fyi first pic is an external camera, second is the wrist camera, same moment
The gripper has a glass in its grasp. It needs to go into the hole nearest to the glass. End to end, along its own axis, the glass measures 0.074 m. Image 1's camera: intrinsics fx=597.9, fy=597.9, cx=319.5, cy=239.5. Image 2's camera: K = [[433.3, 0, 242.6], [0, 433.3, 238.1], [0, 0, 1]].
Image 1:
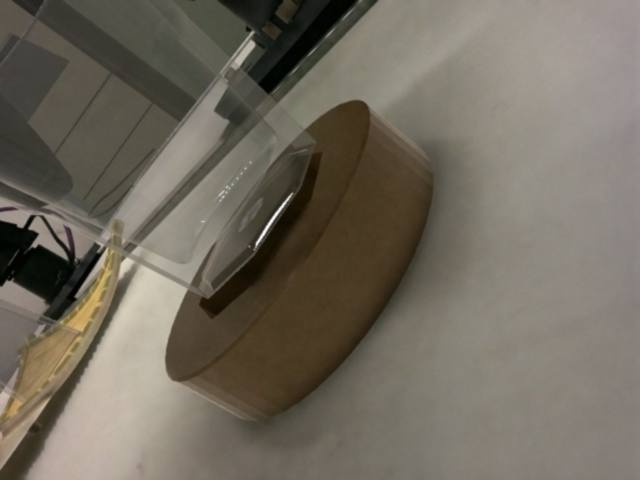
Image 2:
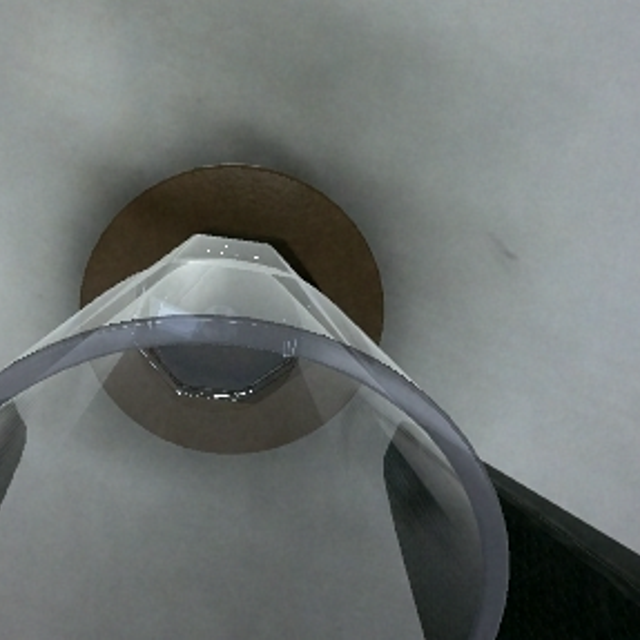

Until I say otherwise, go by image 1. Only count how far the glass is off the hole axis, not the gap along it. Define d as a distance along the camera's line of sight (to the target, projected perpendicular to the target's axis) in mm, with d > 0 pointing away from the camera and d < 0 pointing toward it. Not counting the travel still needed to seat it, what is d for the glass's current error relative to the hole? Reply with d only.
-2

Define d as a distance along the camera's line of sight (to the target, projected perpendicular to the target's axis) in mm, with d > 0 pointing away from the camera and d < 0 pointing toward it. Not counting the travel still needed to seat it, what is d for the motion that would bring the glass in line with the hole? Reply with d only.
2

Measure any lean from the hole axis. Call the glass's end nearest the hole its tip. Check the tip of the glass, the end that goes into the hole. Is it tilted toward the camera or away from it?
Toward the camera

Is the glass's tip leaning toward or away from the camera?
It's leaning toward the camera.

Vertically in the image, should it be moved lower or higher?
Lower
